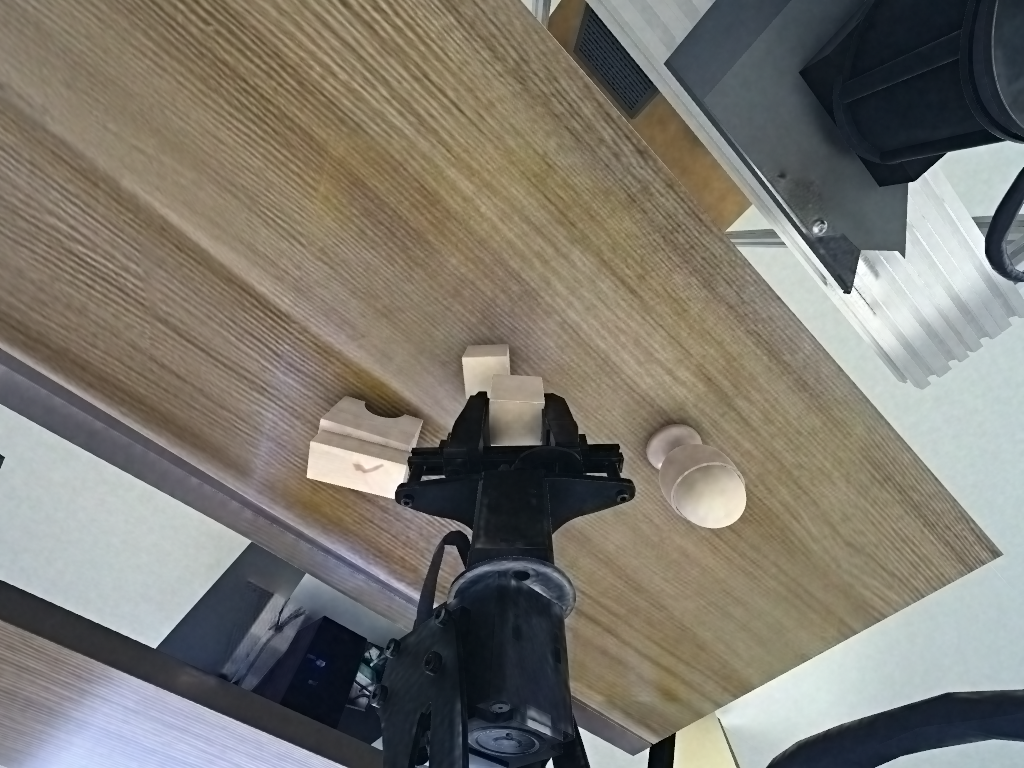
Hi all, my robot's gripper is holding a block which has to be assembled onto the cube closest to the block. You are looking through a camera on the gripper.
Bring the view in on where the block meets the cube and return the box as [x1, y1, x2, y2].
[420, 300, 630, 510]
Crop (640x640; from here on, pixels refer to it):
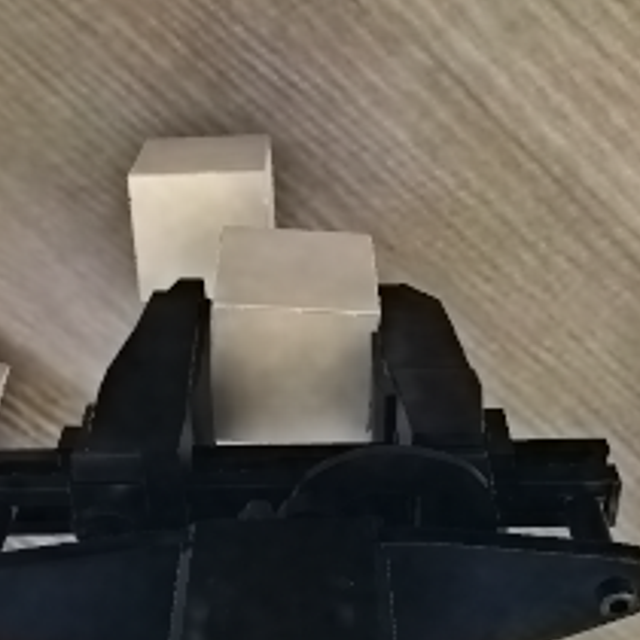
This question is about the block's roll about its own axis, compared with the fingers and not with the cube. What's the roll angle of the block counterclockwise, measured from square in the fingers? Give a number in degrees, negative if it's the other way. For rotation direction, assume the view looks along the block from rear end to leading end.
-5
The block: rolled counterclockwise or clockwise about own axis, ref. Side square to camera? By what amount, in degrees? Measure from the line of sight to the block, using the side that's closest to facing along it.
3° clockwise
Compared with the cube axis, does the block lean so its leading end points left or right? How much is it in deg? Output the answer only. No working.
1° left
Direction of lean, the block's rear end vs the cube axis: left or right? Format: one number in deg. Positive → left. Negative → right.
-1
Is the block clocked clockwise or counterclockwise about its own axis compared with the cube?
clockwise
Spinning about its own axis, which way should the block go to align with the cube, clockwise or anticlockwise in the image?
It should go anticlockwise.
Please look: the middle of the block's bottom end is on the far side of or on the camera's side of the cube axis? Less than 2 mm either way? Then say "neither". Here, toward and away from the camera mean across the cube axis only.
neither
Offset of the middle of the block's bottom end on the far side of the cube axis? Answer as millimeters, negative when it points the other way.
1
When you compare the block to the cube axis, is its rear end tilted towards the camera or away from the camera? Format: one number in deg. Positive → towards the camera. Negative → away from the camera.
-7
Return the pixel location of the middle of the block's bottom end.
(292, 291)
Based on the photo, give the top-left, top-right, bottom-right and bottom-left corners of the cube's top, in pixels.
(125, 175), (266, 169), (273, 299), (139, 304)
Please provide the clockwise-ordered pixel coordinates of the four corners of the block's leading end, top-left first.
(222, 223), (371, 231), (358, 356), (218, 348)
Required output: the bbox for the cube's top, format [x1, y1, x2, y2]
[125, 169, 273, 304]
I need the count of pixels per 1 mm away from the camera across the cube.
4.3
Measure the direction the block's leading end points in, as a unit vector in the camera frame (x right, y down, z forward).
[0.02, -0.48, 0.88]
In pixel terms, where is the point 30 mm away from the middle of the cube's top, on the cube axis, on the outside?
(187, 292)
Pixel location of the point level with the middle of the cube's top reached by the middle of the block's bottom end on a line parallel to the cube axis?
(293, 253)
